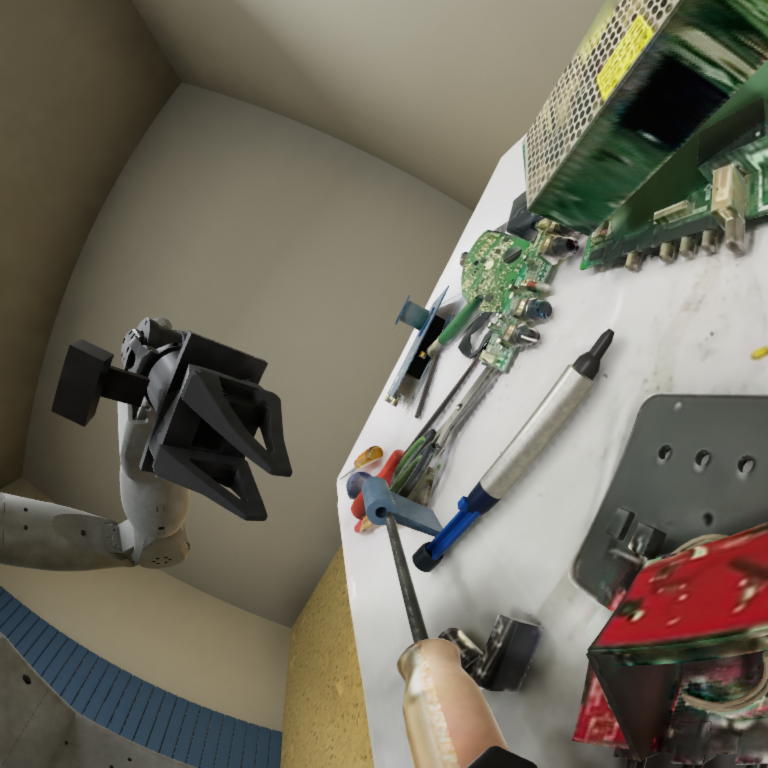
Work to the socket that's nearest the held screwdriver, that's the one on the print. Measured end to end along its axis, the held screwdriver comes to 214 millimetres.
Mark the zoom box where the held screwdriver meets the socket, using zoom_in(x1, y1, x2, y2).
zoom_in(340, 470, 440, 570)
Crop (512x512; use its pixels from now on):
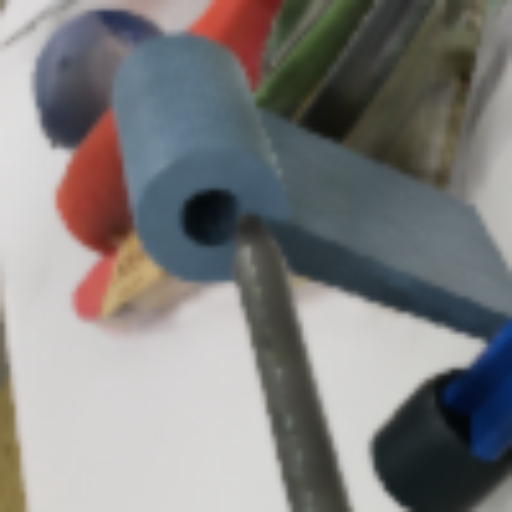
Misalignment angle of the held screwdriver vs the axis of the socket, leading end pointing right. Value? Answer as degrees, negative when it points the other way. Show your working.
Leading end at (248, 223)
50 mm back along its center line: (308, 430)
If it were straight, that would be at (314, 435)
The difference has a component of 4.0 px left
At about 9.7 px/mm, that's 4.0 / 9.7 = 0.4 mm
Its back end leans asin(0.4 / 50) = 0° that way
Final answer: 0
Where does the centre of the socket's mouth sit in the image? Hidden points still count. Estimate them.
(213, 217)
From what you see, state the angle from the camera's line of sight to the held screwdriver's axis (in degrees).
27°
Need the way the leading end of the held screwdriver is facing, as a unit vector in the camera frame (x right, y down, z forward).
[-0.11, -0.12, 0.99]
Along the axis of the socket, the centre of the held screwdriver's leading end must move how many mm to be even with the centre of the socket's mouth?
0.4 mm
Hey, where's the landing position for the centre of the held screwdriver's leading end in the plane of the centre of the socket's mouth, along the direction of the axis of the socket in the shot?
(247, 222)
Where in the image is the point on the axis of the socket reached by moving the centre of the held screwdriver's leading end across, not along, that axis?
(213, 219)
